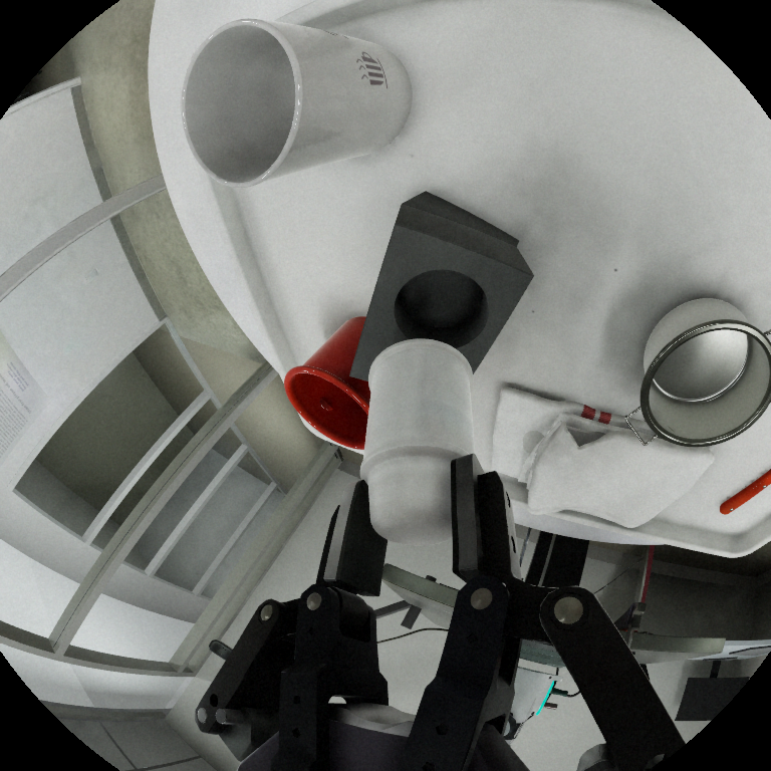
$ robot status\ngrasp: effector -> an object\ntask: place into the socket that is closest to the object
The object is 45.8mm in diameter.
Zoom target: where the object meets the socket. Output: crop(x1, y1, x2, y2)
crop(210, 210, 640, 640)
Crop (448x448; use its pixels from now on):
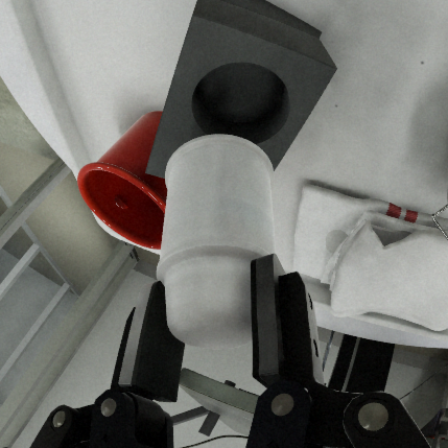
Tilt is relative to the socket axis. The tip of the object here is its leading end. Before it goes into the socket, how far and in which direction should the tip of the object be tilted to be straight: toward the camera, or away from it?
3° toward the camera
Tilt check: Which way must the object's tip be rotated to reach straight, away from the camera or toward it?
The tip must be rotated 3° toward the camera.
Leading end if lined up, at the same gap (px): x=242, y=155
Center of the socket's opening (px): x=241, y=107
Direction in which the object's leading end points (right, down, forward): [0.09, -0.68, 0.73]
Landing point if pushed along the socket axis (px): x=221, y=128
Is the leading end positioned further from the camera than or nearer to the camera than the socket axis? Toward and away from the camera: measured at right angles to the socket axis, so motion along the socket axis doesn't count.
Further
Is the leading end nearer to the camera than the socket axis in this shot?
No
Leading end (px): x=219, y=178
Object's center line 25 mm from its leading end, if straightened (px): x=216, y=225
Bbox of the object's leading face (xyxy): [165, 133, 273, 214]
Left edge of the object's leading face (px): x=165, y=178
